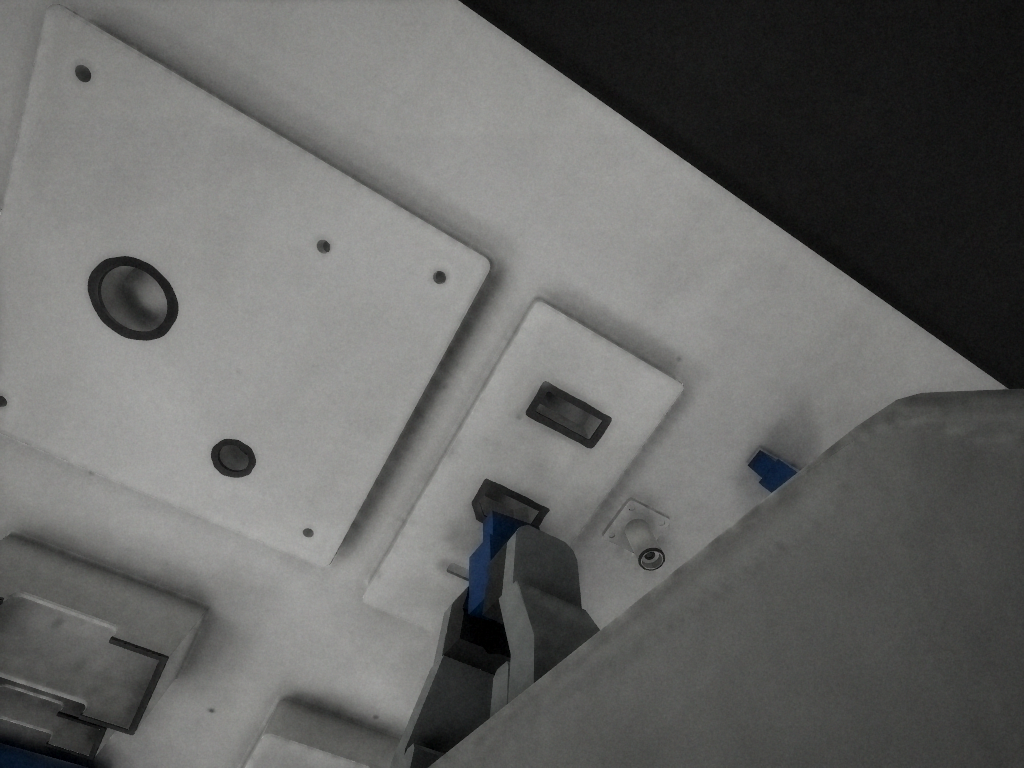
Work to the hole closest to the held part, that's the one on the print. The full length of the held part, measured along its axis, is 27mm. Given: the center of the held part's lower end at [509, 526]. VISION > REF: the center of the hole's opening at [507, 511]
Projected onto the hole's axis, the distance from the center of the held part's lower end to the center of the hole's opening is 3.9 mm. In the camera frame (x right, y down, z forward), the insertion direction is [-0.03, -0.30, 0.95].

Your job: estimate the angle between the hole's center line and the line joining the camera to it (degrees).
34
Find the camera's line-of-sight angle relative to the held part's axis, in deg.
52
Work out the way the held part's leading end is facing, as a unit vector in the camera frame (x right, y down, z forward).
[-0.06, -0.55, 0.83]
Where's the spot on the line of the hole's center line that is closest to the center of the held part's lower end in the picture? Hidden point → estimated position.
[507, 518]
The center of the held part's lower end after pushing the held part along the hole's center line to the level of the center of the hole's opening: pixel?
[509, 518]
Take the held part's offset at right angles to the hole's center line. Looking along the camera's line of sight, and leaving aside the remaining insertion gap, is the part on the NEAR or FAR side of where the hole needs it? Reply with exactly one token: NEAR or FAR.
FAR
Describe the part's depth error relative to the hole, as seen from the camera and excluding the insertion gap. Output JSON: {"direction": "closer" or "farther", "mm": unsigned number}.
{"direction": "farther", "mm": 2.7}
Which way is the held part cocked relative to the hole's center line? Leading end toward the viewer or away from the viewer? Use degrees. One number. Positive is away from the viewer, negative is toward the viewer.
-16
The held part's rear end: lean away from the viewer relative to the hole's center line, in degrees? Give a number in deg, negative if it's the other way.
16
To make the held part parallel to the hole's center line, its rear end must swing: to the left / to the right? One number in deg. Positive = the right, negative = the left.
-1
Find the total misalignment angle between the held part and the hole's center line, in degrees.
16
